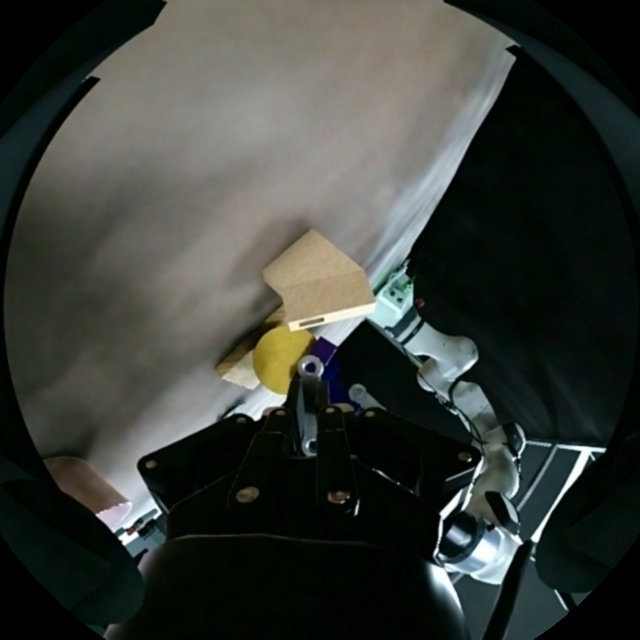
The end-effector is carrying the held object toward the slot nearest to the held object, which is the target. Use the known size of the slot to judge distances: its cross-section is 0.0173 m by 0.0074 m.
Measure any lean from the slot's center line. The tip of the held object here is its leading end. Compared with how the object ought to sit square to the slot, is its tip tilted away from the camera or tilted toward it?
Toward it
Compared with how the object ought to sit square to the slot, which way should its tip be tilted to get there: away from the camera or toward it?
Away from the camera
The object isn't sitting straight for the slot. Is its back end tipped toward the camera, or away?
Away
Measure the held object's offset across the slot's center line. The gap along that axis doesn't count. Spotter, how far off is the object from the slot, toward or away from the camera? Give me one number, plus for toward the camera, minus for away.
-6.1 mm
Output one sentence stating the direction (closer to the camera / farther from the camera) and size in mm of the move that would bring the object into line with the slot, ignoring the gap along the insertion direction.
Move it 6.1 mm closer to the camera.
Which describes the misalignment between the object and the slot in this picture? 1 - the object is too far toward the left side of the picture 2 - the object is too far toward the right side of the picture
1
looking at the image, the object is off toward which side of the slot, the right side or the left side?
the left side
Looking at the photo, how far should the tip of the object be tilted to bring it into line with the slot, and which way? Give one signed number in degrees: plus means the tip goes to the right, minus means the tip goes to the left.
-11°
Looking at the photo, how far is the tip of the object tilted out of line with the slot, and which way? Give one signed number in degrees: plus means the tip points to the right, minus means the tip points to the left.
11°
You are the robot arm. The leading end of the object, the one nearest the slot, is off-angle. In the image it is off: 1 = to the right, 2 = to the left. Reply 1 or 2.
1
